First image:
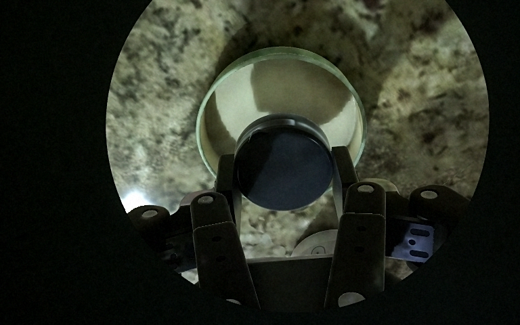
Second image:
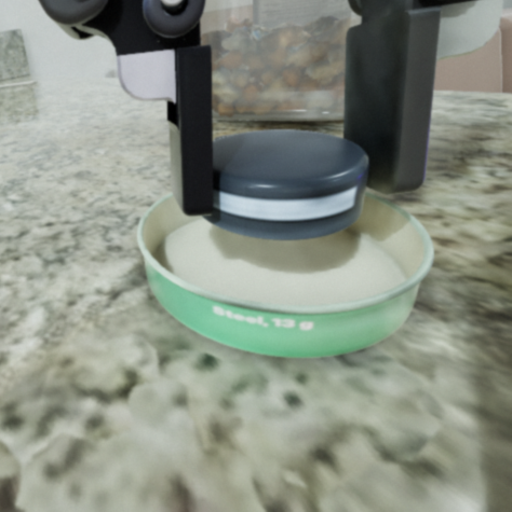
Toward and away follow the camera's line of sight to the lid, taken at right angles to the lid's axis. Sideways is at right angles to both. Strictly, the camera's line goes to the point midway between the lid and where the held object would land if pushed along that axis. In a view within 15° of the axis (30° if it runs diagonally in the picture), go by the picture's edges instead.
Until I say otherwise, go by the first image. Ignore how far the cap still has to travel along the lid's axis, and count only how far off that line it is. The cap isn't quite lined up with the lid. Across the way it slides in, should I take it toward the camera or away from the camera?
toward
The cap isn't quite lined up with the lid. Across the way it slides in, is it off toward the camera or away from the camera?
away
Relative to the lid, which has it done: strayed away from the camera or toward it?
away
